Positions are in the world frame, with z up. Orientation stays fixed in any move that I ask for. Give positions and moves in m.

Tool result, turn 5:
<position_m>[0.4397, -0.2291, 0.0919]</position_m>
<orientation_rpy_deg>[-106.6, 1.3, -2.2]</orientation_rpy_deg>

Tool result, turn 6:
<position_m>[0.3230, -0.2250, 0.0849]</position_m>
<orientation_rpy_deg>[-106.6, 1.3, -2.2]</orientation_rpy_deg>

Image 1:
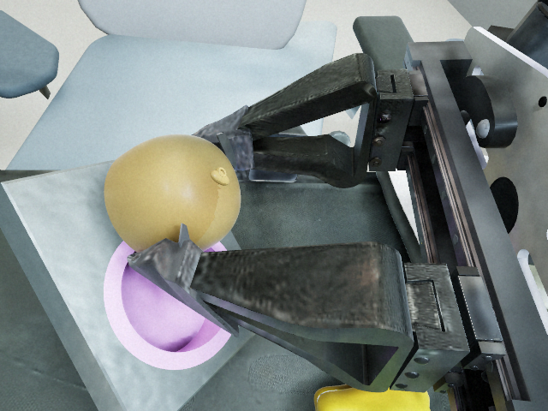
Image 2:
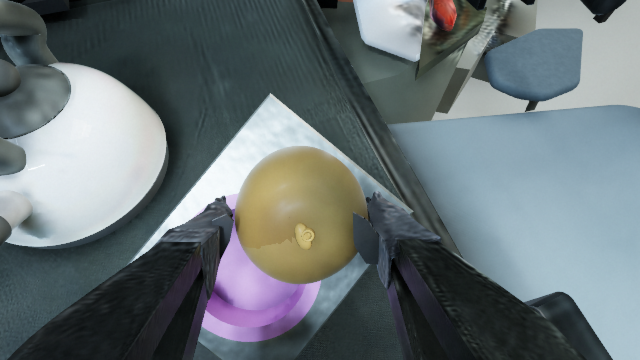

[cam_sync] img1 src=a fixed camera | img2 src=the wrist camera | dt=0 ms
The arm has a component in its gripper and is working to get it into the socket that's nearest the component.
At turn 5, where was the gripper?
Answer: [0.4397, -0.2291, 0.0919]
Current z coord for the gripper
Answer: 0.0849
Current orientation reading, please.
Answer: [-106.6, 1.3, -2.2]
